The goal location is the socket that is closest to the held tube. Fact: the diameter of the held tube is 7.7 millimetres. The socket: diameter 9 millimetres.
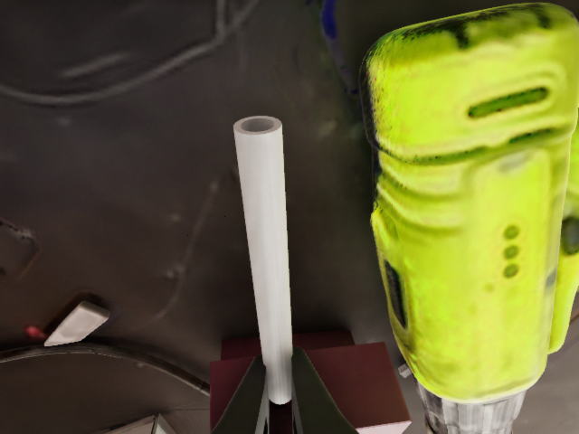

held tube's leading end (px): (280, 390)
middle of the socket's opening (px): (277, 392)
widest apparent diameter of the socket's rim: 32 px
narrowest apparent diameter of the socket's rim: 30 px
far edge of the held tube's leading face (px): (282, 378)
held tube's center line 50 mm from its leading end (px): (269, 259)
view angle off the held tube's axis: 30 deg
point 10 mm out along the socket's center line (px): (279, 379)

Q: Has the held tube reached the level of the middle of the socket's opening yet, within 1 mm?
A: no
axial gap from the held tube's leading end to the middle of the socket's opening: 6 mm
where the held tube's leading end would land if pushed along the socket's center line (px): (279, 398)
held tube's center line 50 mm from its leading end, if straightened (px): (290, 291)

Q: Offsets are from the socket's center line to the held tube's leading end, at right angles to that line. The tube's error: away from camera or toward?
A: Toward the camera.

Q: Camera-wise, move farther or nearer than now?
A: Farther

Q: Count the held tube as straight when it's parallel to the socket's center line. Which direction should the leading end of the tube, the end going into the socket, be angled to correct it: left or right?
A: left

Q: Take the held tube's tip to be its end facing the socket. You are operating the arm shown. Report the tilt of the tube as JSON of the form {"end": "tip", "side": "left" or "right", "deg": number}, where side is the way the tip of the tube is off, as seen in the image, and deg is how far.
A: {"end": "tip", "side": "right", "deg": 6}

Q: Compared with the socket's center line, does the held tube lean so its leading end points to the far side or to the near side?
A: near side

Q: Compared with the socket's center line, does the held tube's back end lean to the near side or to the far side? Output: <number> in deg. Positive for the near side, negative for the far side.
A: -9
